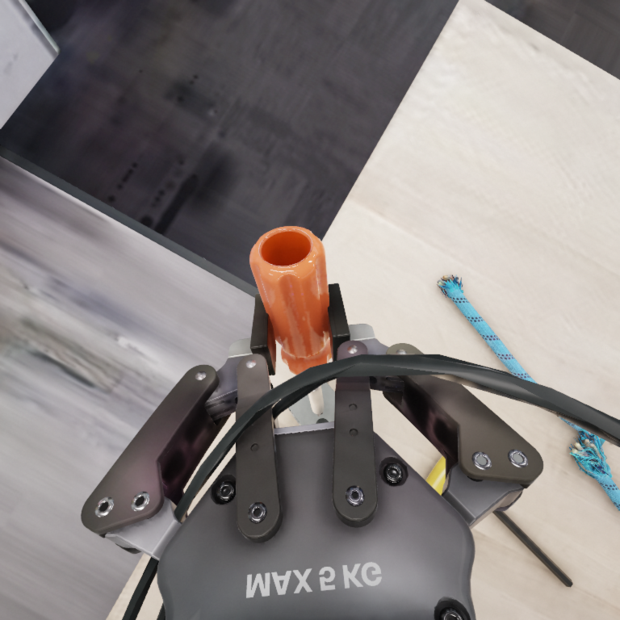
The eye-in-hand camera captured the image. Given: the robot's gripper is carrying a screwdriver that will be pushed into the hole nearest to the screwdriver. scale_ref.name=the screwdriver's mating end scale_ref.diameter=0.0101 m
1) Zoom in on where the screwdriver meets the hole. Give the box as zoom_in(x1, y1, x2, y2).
zoom_in(270, 370, 370, 470)
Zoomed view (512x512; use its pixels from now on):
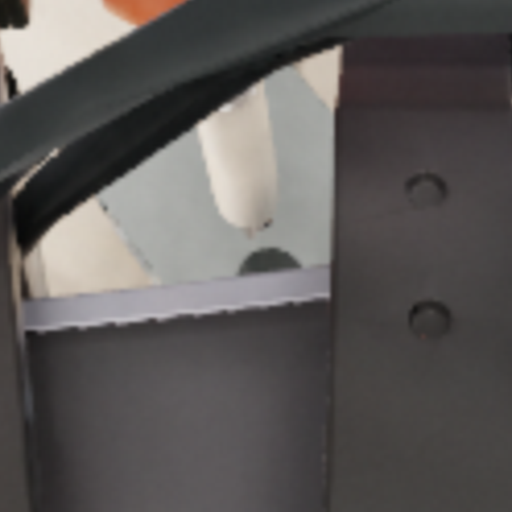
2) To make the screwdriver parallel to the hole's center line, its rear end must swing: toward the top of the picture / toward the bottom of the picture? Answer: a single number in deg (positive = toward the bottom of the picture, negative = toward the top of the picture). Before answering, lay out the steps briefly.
Leading end at (254, 227)
30 mm back along its center line: (240, 159)
If it were straight, that would be at (240, 178)
The difference has a component of 18.7 px toward the top of the picture
At about 6.8 px/mm, that's 18.7 / 6.8 = 2.8 mm
Its rear end leans asin(2.8 / 30) = 5° that way, so its leading end points toward the bottom of the picture
Answer: 5
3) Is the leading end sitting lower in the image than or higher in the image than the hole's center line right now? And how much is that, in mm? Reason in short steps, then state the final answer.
Leading end at (254, 227), hole at (270, 283)
Gap along the axis ≈ 24.9 mm
Pushed straight in, it lands at (264, 261)
Its miss has a component of 21.3 px toward the top of the picture
Scale that way ≈ 5.95 px/mm
Offset = 21.3 / 5.95 = 3.6 mm
Answer: Higher, 3.6 mm
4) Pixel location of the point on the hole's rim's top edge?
(269, 247)
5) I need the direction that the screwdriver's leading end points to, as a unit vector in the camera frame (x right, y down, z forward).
[0.09, 0.58, 0.81]
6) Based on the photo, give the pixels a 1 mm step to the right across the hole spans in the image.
5.8
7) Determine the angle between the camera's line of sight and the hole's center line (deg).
12°
